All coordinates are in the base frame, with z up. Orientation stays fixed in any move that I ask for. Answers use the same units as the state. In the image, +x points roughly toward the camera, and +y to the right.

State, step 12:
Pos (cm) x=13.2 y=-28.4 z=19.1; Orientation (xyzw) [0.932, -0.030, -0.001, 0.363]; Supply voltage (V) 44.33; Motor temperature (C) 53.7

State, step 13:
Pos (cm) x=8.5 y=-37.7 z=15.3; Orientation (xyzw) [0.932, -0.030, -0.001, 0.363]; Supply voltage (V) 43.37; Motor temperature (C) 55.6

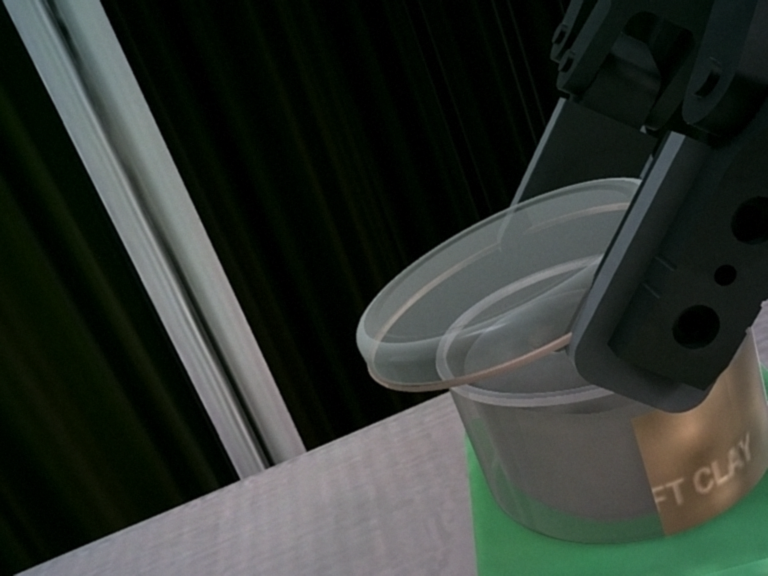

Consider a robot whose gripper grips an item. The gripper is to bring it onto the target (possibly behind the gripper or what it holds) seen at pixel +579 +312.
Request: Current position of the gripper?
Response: x=8.5 y=-37.7 z=15.3
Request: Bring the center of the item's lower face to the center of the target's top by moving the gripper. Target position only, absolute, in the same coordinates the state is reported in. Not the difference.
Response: x=8.5 y=-36.7 z=14.4
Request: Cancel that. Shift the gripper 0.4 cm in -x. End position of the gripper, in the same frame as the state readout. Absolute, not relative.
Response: x=8.1 y=-37.7 z=15.3
